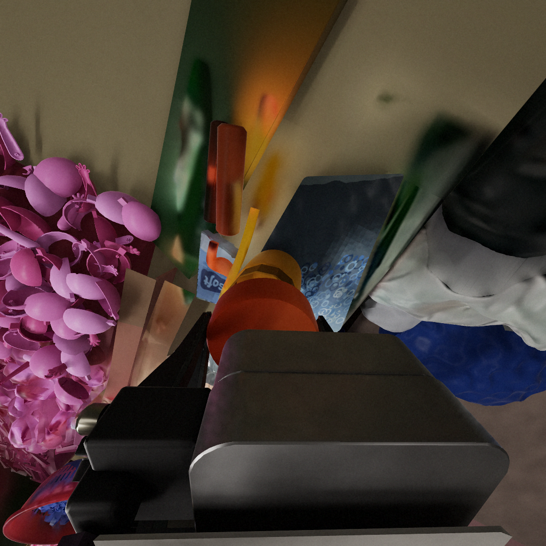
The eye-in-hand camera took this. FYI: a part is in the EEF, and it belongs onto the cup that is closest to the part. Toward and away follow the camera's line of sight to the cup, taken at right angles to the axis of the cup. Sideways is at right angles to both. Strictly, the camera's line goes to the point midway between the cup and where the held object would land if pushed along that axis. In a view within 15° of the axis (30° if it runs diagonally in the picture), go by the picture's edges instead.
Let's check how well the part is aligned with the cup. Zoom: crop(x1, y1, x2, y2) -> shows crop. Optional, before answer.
crop(150, 190, 360, 400)
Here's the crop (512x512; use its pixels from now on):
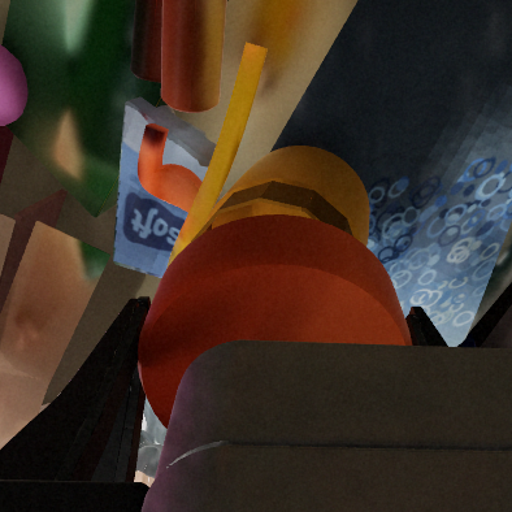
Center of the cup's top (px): (269, 280)
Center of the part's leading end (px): (276, 321)
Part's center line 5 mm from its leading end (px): (276, 332)
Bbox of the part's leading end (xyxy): [153, 212, 397, 412]
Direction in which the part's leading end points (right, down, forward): [-0.03, -0.41, 0.91]
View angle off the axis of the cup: 30°
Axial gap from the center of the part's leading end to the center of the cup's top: 39 mm
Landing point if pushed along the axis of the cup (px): (298, 264)
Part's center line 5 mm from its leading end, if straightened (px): (273, 331)

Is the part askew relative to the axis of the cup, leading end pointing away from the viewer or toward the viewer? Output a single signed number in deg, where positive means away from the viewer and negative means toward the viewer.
-1

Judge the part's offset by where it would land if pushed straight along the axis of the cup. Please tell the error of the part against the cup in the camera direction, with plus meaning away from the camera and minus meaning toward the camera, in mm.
-11 mm

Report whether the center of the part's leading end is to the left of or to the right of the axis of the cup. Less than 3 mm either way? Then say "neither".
Right

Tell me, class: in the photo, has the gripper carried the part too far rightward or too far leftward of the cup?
It has carried it too far rightward.
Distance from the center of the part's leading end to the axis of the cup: 13 mm
